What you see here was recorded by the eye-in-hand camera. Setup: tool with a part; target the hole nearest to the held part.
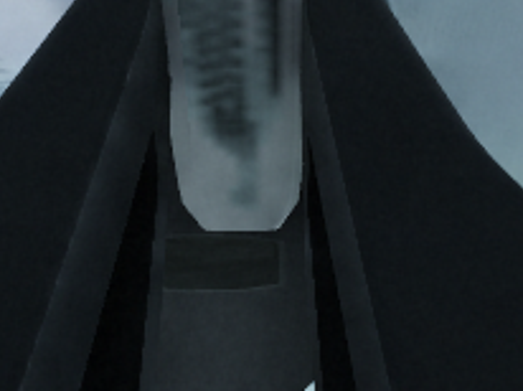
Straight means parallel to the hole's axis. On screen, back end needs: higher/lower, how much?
Lower, 35°

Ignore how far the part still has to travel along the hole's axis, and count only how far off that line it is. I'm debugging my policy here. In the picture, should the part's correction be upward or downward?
Downward

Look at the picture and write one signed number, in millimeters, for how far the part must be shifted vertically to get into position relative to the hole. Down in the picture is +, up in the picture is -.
+5.2 mm

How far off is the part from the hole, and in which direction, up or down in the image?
5.2 mm up

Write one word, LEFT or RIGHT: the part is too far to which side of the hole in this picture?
RIGHT

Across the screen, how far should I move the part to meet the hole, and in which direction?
2.8 mm to the left
